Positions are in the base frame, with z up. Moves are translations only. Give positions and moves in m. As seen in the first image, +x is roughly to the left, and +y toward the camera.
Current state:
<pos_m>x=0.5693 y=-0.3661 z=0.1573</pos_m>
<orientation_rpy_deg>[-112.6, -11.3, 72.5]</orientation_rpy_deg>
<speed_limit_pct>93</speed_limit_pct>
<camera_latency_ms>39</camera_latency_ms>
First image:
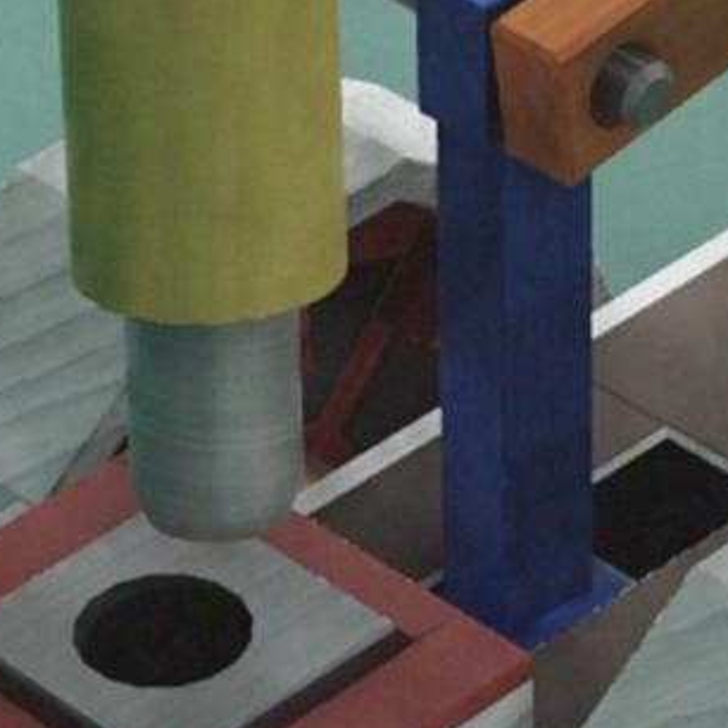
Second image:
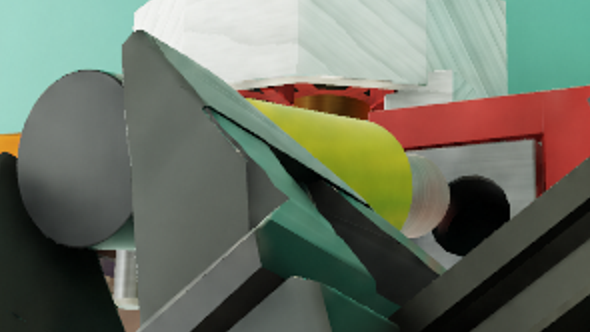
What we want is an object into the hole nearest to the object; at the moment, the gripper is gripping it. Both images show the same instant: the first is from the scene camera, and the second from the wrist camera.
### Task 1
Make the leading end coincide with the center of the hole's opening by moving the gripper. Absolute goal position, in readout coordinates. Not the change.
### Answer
x=0.5742 y=-0.3634 z=0.1476

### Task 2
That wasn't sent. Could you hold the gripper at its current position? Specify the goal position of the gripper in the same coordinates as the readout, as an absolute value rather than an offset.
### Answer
x=0.5693 y=-0.3661 z=0.1573
